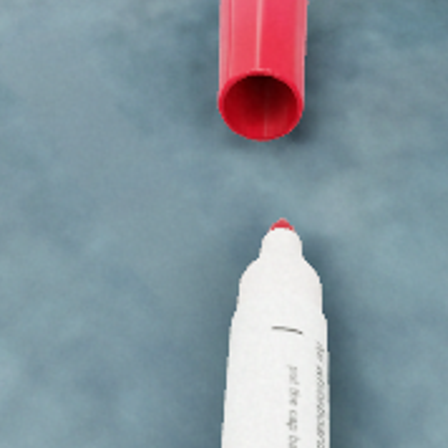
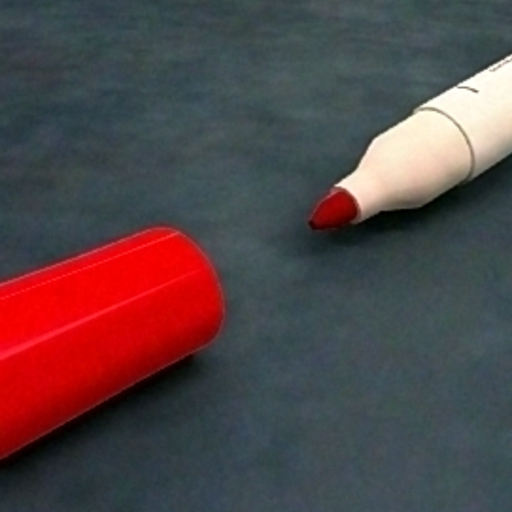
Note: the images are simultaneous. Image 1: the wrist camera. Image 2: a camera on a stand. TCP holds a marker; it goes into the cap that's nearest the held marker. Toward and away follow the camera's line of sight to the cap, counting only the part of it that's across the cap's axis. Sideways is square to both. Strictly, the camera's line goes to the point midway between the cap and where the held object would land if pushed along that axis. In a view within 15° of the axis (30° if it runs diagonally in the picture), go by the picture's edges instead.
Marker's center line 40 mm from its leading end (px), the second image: [495, 112]
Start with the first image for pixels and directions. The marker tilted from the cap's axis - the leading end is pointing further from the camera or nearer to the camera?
Further
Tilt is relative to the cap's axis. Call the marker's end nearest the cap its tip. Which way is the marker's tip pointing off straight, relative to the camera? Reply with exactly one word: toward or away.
away
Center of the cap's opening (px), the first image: [260, 107]
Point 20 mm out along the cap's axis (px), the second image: [311, 226]
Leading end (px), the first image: [282, 222]
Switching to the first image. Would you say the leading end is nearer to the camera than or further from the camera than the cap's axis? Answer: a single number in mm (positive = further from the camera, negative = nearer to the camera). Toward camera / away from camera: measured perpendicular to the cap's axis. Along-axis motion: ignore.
3.3
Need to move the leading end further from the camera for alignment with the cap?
No
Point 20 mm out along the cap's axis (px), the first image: [258, 188]
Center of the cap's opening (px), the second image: [179, 286]
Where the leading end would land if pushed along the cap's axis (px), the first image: [283, 123]
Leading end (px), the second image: [312, 225]
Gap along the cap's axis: 24.4 mm
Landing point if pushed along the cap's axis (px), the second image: [155, 296]
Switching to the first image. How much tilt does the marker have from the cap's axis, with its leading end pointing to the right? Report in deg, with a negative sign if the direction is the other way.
1
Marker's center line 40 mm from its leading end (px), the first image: [277, 395]
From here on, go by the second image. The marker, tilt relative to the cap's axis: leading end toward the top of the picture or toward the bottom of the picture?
Down
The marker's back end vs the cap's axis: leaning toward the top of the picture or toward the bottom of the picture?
Up
